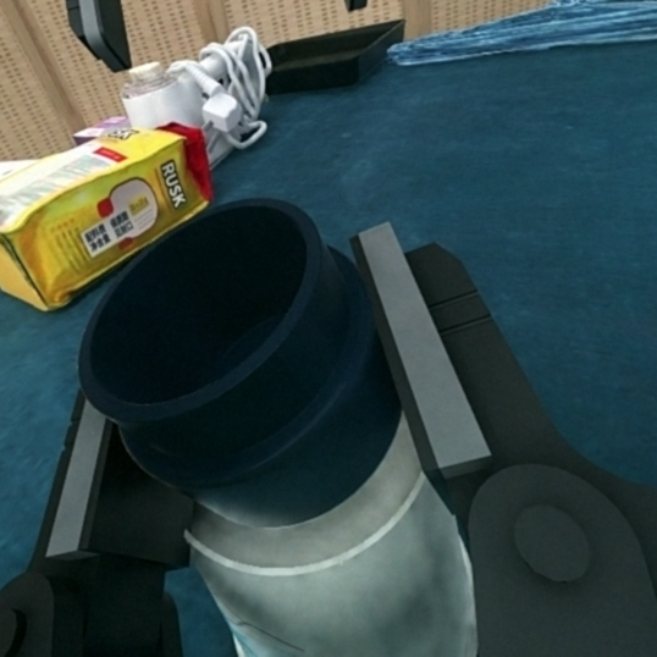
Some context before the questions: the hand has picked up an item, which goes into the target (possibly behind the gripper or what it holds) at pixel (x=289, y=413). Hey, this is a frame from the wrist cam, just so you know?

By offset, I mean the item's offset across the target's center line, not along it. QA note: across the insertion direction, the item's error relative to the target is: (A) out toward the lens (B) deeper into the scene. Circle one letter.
A
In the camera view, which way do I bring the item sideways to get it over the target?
To the left
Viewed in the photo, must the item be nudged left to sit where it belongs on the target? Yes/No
Yes
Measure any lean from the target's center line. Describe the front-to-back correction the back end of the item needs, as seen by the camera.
Leaning away from the camera
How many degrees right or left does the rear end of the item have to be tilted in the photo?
13° right.
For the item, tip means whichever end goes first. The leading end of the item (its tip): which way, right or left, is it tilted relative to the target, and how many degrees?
Right, 13°
